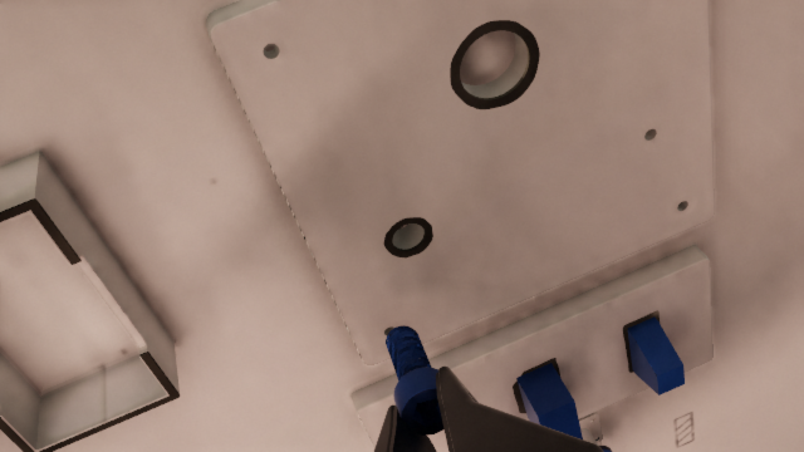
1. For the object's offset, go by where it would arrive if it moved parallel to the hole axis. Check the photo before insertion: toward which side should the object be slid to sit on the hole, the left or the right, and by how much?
The right, 12 mm

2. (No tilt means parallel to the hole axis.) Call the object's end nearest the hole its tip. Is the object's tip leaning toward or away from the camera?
It's leaning away from the camera.

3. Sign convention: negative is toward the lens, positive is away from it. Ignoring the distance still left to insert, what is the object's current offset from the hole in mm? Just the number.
13
